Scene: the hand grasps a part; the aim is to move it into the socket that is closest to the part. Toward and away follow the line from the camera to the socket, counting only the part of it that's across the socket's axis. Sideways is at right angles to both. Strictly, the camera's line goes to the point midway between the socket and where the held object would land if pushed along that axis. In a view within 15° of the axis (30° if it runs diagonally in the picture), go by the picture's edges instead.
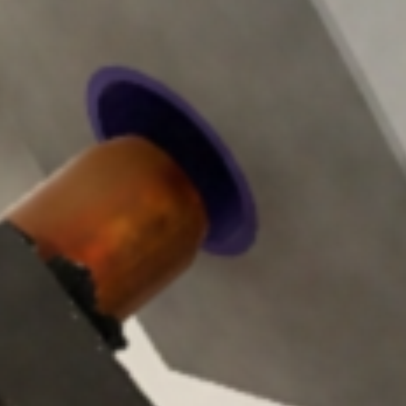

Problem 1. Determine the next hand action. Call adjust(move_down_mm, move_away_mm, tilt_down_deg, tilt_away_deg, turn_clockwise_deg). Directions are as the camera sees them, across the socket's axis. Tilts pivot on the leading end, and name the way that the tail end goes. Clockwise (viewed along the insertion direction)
adjust(-1.6, 1.8, 0, -2, 0)
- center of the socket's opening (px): (167, 164)
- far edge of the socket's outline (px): (136, 190)
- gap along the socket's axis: 3.1 mm
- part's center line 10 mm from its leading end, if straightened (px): (95, 242)
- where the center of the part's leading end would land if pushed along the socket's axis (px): (182, 170)
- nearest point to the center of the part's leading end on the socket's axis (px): (148, 180)
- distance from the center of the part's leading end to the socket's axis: 2.4 mm
